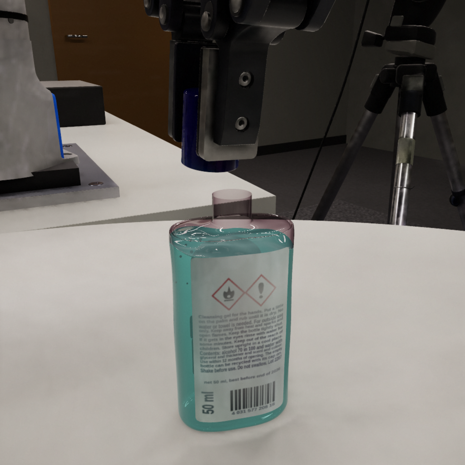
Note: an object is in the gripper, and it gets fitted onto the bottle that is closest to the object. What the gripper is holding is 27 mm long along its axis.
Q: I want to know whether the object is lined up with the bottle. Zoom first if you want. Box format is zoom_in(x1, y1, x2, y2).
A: zoom_in(110, 90, 280, 260)
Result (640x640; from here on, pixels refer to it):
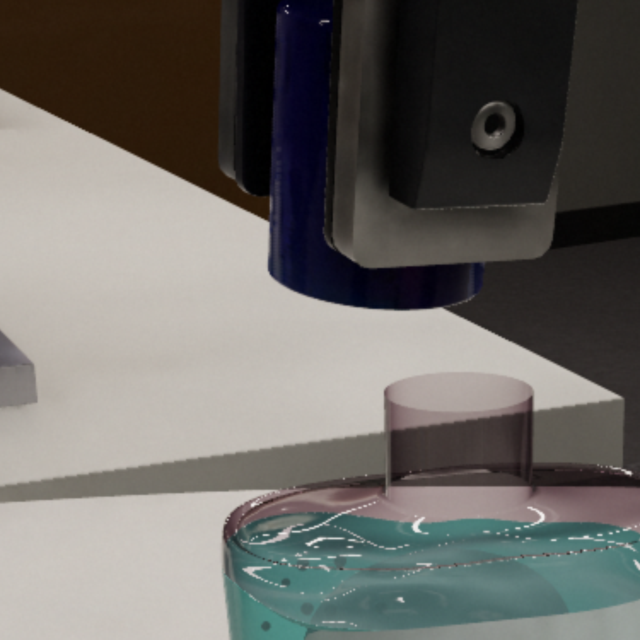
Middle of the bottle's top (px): (461, 490)
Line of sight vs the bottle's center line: 71.4°
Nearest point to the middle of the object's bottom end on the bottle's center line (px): (459, 295)
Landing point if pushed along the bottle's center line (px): (379, 464)
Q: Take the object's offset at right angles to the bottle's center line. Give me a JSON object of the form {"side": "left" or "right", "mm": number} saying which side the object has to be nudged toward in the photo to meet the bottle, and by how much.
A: {"side": "right", "mm": 8.5}
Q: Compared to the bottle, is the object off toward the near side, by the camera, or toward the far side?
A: Toward the far side, 9.1 mm.
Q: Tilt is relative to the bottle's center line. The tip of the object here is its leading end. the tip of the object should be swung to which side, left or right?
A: right
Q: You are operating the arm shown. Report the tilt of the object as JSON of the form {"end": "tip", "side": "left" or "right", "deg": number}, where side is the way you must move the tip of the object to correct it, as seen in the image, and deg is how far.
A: {"end": "tip", "side": "right", "deg": 5.8}
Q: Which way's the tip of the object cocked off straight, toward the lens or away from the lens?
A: Away
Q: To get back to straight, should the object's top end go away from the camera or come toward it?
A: Away
